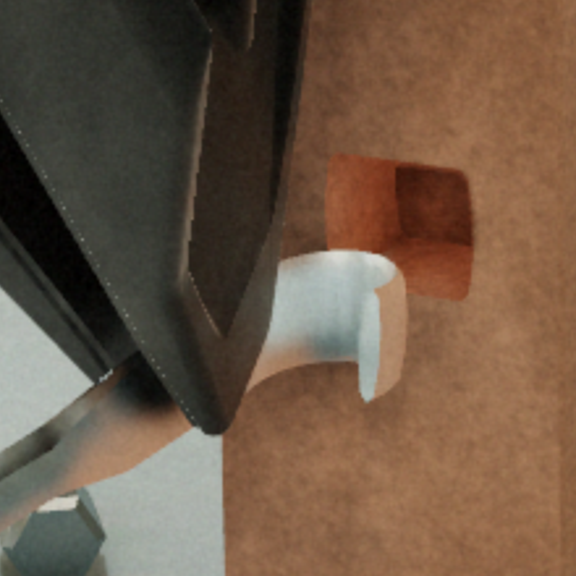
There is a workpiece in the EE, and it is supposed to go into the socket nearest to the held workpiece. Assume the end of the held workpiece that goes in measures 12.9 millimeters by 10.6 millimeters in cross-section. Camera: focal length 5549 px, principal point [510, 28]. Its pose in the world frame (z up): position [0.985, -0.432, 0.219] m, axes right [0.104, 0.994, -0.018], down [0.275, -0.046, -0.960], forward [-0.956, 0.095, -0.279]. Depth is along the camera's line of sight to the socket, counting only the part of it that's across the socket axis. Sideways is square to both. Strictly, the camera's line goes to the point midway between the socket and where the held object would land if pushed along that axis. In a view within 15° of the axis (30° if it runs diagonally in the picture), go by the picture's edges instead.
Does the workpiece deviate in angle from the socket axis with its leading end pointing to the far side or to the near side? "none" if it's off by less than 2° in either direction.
none
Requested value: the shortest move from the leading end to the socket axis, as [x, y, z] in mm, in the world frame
[1.0, 1.6, 7.1]
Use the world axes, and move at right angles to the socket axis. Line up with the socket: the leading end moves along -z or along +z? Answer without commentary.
+z
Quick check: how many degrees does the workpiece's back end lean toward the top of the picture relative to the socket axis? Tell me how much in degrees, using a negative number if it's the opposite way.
+1
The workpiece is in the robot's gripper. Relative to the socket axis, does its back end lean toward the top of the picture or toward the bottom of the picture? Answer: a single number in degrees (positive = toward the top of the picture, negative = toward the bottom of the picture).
+1
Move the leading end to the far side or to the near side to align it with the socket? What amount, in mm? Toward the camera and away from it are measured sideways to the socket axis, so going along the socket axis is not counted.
5.8 mm to the near side
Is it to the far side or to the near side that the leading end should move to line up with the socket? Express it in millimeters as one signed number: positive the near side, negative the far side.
+5.8
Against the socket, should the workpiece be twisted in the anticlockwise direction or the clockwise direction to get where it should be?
anticlockwise
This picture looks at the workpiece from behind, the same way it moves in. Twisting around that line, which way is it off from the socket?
Clockwise.
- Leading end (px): [371, 305]
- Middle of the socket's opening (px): [398, 226]
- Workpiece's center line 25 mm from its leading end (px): [242, 385]
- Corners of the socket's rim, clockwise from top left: [324, 150], [472, 171], [473, 303], [326, 281]
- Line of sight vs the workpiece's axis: 32°
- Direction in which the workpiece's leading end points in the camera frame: [0.43, -0.23, 0.87]
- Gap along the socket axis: 2.1 mm
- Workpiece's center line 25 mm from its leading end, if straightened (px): [241, 393]
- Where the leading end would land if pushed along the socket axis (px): [381, 298]
